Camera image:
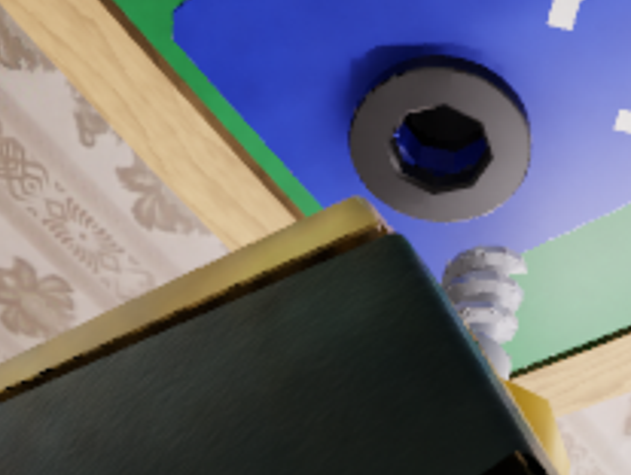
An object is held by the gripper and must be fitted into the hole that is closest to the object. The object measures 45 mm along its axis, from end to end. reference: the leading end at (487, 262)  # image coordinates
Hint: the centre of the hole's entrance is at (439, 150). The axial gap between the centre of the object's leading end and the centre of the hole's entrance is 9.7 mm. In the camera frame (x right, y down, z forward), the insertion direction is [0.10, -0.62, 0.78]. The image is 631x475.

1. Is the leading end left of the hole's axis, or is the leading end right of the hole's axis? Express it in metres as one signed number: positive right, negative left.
0.0076

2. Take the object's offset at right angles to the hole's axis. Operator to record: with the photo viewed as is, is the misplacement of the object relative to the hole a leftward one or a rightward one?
Rightward

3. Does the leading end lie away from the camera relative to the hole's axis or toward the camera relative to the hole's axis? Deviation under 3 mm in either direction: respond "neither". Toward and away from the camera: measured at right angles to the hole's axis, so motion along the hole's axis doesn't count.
away

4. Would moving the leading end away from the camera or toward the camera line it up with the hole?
toward

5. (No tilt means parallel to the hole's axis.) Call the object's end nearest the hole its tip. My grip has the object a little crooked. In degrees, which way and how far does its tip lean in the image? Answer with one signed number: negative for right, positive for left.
-6°
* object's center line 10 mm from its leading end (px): (475, 315)
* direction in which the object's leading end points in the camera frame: [0.21, -0.61, 0.77]
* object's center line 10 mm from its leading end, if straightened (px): (484, 316)
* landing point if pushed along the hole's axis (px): (490, 216)
